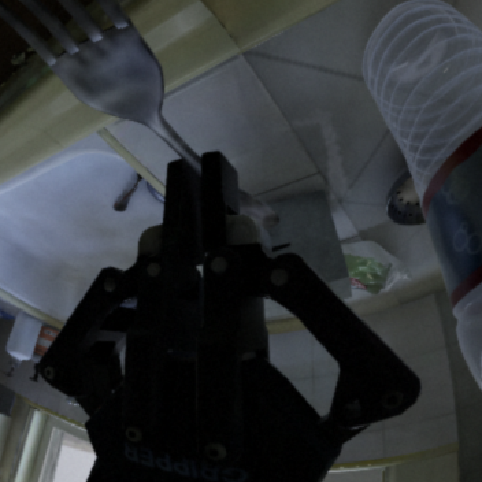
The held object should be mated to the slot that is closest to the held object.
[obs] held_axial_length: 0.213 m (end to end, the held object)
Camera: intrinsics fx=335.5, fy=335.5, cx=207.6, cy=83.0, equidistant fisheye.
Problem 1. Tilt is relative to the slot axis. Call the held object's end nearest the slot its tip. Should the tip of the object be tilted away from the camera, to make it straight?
No

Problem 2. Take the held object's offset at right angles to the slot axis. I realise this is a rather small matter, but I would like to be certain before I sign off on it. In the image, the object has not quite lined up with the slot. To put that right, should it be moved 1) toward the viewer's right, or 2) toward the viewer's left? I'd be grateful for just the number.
2

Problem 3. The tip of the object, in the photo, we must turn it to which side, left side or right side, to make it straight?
left
